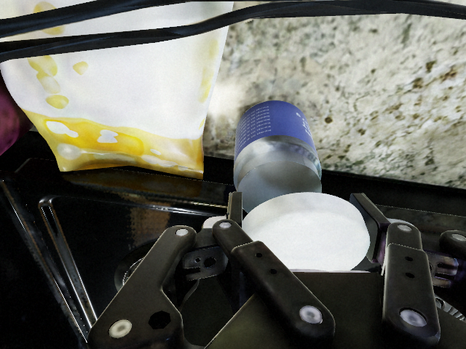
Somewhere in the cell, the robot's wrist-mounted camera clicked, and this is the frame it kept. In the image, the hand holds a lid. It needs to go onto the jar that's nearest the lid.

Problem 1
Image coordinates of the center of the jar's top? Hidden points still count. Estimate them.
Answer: [278, 194]

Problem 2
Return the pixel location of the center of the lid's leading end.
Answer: [299, 235]

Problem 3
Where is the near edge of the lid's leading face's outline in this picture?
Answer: [294, 192]

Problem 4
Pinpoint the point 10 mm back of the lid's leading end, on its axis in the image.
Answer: [302, 251]

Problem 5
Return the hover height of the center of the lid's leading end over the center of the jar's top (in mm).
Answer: 44.3 mm

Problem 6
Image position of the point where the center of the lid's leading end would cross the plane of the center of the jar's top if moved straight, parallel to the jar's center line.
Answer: [289, 180]

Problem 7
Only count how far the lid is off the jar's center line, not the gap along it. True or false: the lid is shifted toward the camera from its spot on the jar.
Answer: True

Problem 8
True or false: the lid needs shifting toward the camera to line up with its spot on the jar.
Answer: False

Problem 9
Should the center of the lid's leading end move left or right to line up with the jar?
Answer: left

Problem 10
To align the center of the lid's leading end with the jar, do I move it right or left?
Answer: left

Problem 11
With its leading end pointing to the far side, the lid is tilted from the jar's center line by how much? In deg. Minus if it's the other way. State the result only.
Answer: -1
